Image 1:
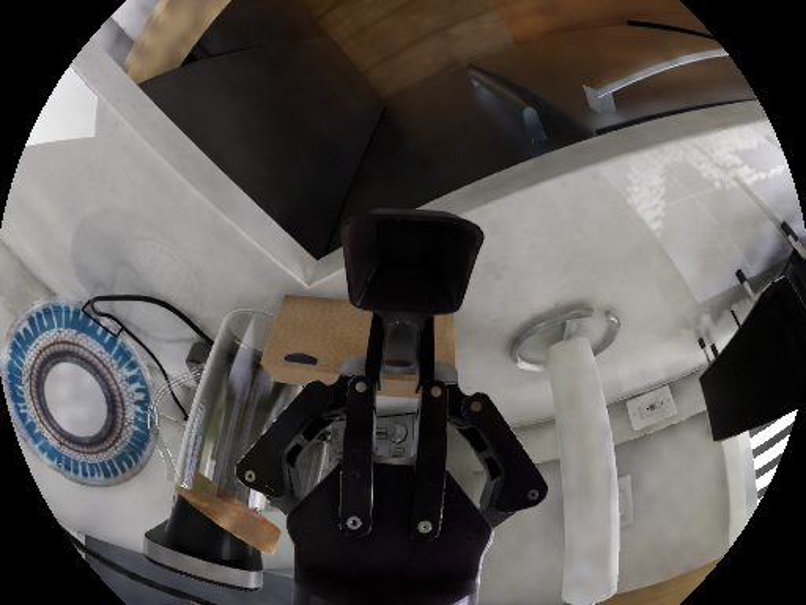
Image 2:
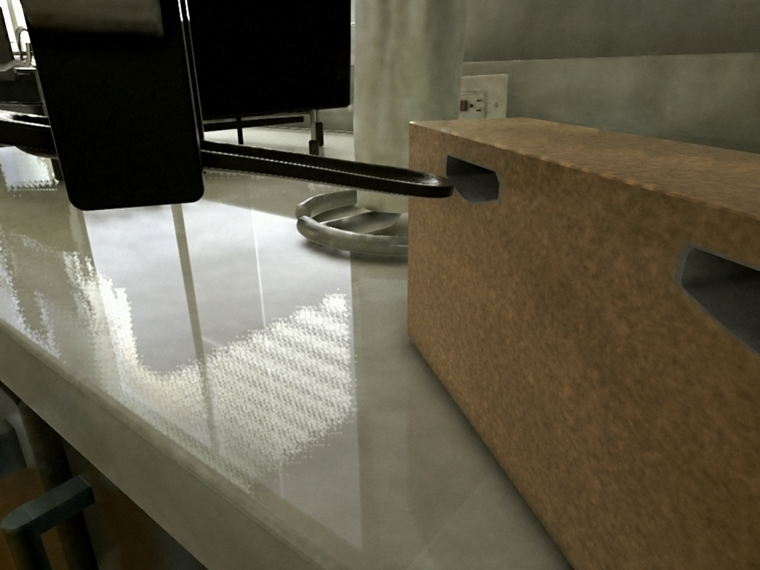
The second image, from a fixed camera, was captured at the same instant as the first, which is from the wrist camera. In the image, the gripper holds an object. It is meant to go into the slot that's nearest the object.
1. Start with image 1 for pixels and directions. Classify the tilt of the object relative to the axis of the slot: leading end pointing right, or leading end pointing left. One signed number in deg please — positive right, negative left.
0
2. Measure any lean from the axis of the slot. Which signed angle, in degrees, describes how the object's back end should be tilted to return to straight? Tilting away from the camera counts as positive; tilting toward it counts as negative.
+8°
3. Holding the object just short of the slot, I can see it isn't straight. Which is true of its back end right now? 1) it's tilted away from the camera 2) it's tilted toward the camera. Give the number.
2
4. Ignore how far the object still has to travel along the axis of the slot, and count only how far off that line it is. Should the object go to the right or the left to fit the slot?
It should go to the right.
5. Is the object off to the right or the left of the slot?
It's off to the left.
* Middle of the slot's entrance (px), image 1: [398, 368]
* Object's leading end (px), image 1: [396, 365]
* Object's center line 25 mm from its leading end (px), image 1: [397, 354]
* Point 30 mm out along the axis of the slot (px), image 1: [399, 350]
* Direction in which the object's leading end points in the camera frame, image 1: [-0.04, 0.50, 0.87]
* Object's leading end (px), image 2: [449, 185]
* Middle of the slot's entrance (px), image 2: [469, 182]
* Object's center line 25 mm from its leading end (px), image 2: [342, 176]
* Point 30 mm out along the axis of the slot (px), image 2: [343, 191]
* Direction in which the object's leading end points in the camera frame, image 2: [0.95, 0.01, 0.30]
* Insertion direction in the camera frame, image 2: [0.96, -0.11, 0.25]
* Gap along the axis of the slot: 5.5 mm
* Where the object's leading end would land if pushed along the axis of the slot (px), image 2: [471, 183]
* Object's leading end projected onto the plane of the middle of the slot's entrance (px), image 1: [396, 368]
